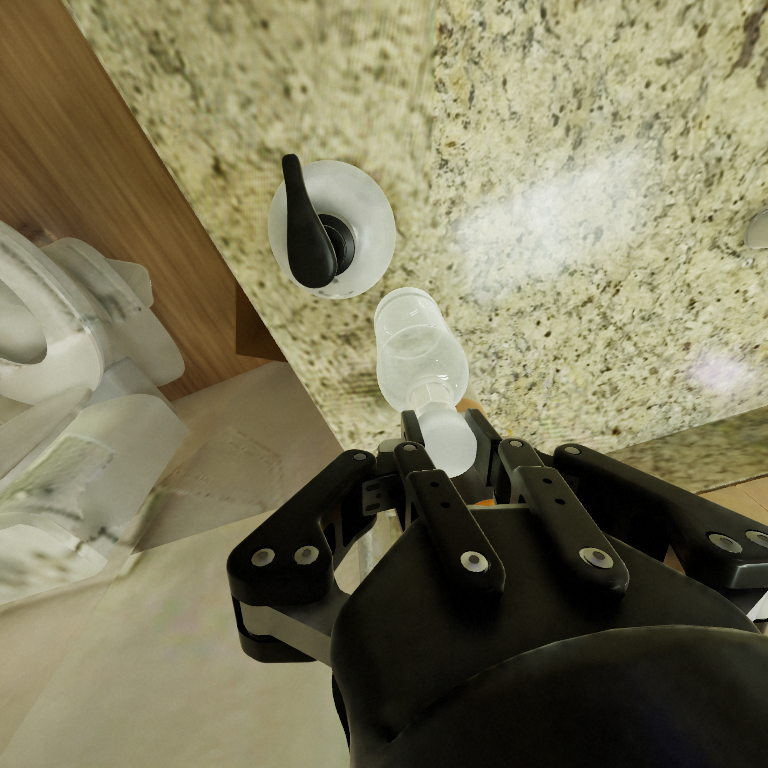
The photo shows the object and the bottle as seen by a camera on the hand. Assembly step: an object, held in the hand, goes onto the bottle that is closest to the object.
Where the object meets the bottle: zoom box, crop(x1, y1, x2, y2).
crop(390, 390, 490, 490)
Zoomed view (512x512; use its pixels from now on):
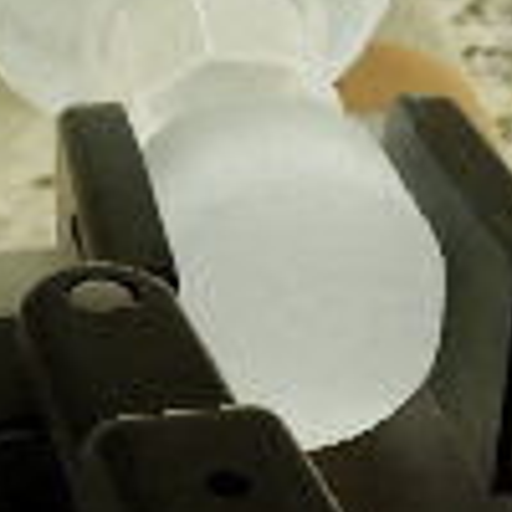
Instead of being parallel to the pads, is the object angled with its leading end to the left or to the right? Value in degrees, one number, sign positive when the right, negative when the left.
0
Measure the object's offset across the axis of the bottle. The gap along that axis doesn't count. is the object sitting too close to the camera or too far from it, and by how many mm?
too far from the camera, 1.9 mm
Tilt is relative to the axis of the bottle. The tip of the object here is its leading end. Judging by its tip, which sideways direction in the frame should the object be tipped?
Right
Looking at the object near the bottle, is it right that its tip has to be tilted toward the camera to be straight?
Yes
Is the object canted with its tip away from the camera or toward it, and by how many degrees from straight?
Tip away from the camera, 12°
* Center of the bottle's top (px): (231, 138)
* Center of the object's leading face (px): (254, 224)
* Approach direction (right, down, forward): [-0.04, -0.51, 0.86]
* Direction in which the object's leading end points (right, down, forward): [-0.04, -0.32, 0.95]
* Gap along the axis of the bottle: 11.7 mm
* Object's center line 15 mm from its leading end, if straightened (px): (285, 330)
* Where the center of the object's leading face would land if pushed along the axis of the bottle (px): (233, 152)
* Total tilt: 13°
